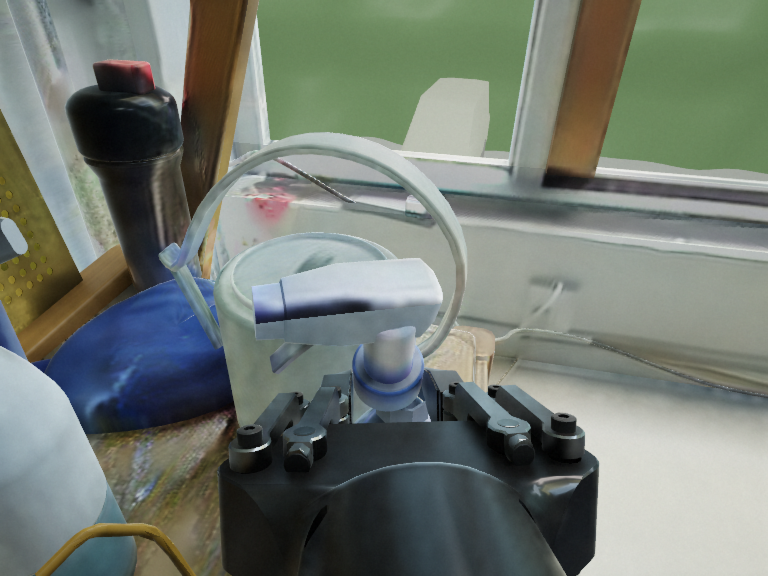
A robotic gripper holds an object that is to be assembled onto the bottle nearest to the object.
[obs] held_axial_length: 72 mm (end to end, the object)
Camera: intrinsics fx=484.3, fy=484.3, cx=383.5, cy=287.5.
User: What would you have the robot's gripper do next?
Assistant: Tilt the object's tail end 17 deg to the far side, pivoting on its leading end. Move the object 8.0 mm right. Then guide it straight on.
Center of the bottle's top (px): [403, 390]
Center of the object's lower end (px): [387, 379]
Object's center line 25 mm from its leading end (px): [388, 351]
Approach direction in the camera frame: [-0.02, 0.84, 0.55]
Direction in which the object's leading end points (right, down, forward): [-0.02, 0.63, 0.77]
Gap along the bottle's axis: 6.7 mm
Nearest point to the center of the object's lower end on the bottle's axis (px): [404, 380]
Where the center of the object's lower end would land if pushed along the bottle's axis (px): [387, 389]
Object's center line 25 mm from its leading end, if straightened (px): [388, 338]
